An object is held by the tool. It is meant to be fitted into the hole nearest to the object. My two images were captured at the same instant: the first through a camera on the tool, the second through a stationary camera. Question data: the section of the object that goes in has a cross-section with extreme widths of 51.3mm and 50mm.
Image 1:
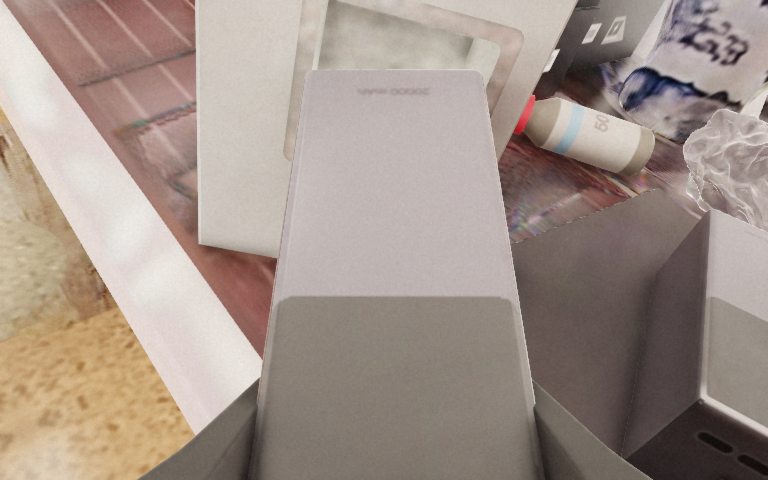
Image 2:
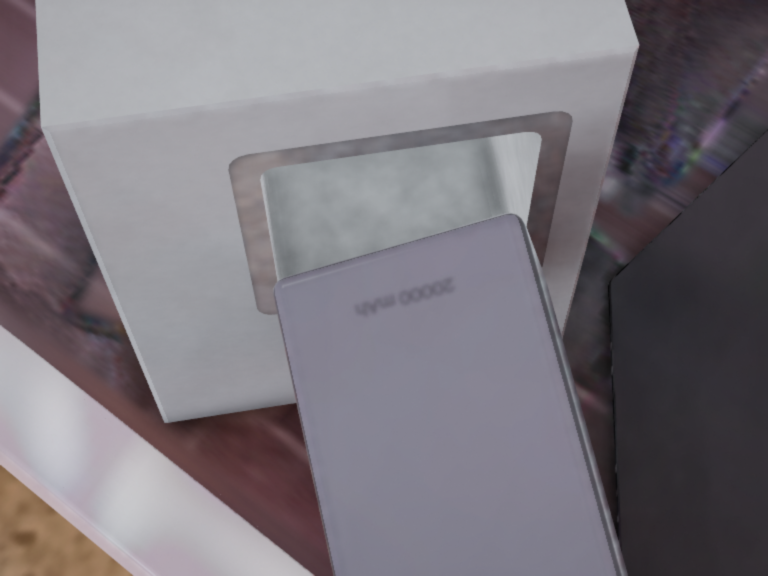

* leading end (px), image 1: (392, 129)
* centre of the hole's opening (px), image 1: (392, 102)
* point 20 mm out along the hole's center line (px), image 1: (392, 134)
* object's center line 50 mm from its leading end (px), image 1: (393, 261)
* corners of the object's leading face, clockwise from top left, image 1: (305, 66), (482, 66), (461, 178), (323, 178)
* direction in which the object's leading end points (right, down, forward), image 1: [0.01, -0.83, 0.55]
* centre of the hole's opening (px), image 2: (401, 223)
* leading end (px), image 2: (414, 272)
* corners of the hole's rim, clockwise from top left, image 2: (258, 169), (543, 129), (519, 266), (281, 302)
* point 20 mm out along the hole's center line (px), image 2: (418, 305)
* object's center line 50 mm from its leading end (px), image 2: (472, 504)
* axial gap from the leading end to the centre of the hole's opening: 10.2 mm
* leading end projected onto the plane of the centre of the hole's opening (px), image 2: (406, 231)
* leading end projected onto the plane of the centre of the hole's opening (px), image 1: (393, 113)

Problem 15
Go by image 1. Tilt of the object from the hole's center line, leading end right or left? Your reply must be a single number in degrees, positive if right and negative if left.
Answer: -1

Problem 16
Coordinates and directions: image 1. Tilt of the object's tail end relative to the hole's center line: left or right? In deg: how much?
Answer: right, 1°

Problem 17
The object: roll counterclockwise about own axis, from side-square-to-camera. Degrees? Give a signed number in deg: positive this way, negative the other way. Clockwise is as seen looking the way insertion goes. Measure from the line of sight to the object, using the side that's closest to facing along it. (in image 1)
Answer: -1

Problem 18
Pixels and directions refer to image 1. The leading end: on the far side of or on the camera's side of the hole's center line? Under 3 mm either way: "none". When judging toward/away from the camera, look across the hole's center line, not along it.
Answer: far side

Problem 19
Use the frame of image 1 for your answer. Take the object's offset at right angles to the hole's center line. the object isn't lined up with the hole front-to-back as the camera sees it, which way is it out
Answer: back, away from the camera

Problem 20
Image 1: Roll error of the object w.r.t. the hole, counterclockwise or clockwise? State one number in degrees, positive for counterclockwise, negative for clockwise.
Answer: 14

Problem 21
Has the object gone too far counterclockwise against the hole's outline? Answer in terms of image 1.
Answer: Yes

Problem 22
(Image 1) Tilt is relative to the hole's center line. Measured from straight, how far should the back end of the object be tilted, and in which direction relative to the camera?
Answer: 13°, toward the camera

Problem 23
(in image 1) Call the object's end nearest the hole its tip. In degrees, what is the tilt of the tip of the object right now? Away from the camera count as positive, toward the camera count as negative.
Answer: -13°

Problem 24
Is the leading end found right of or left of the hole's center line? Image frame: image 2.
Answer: right

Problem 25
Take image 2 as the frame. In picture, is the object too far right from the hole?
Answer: Yes

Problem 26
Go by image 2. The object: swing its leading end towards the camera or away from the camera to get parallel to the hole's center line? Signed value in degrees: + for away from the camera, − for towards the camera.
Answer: 12

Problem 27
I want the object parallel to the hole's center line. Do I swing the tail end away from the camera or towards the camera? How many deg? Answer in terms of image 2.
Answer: towards, 12°
